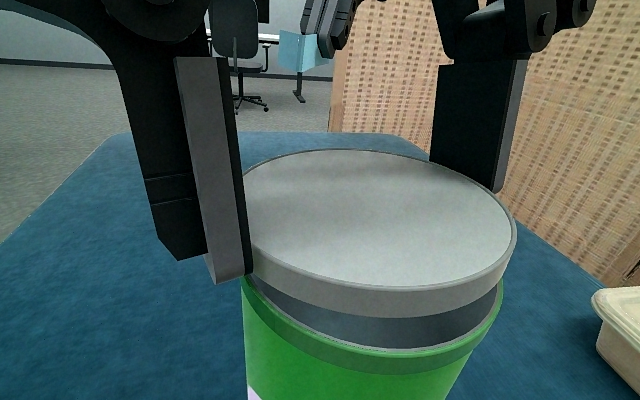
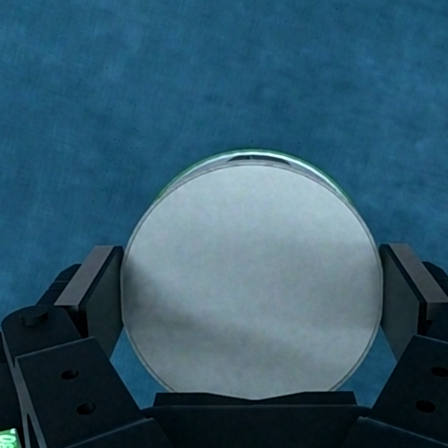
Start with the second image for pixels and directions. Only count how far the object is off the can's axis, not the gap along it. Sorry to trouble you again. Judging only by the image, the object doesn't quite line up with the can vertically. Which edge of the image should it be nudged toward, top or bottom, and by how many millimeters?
Top, 3.7 mm
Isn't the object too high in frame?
No
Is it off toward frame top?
No
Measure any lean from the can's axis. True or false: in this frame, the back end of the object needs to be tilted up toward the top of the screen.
True
